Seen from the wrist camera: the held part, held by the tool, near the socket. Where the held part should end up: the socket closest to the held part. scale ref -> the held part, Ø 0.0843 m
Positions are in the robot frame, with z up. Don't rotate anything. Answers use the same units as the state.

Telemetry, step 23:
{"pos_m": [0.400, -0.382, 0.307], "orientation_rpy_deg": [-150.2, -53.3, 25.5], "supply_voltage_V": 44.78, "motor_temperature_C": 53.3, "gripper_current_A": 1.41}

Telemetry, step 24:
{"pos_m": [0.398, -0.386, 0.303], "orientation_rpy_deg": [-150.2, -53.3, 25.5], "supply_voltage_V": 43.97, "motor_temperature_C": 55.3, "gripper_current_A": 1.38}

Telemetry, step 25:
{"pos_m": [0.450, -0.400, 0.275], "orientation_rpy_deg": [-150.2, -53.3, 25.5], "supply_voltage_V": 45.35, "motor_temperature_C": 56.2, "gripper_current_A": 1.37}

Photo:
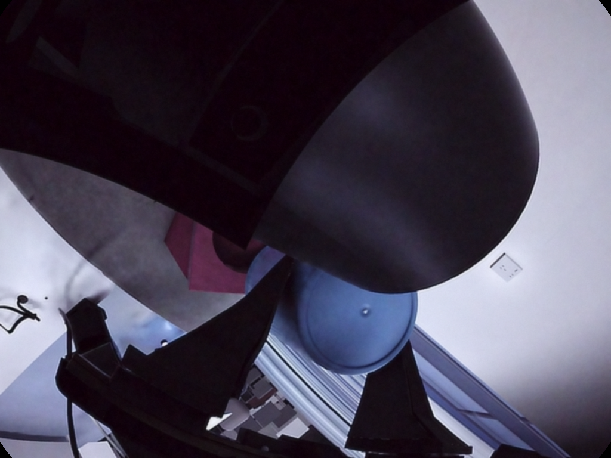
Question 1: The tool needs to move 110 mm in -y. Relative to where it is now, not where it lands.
[0.000, -0.110, 0.000]

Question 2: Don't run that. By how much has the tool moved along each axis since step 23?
[0.050, -0.018, -0.032]
